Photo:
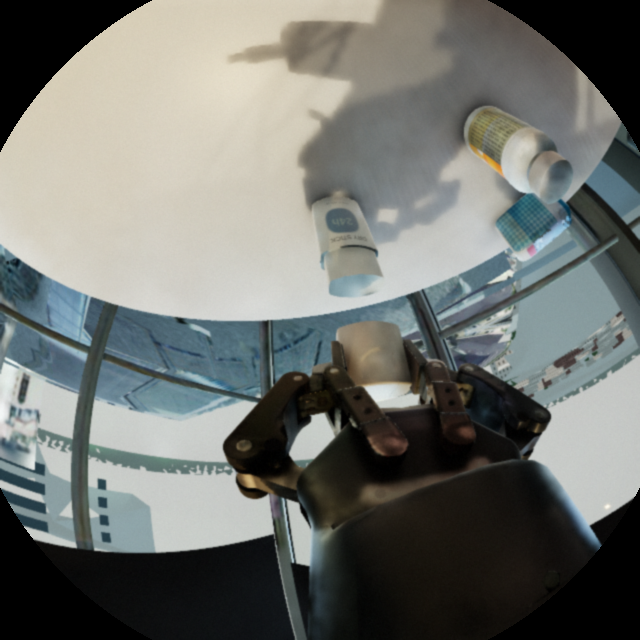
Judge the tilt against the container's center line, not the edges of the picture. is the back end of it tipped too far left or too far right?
left

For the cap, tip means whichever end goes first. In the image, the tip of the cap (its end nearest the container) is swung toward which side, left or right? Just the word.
right

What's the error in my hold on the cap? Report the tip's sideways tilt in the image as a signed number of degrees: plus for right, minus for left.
3°

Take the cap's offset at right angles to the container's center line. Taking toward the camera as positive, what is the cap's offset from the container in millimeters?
-20.2 mm

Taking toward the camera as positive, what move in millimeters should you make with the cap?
20.2 mm

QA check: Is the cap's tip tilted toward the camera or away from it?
The tip is tilted 7° away from the camera.

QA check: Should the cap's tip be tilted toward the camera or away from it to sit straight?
The tip should be tilted 7° toward the camera.

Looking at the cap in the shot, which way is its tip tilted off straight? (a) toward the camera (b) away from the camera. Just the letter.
b
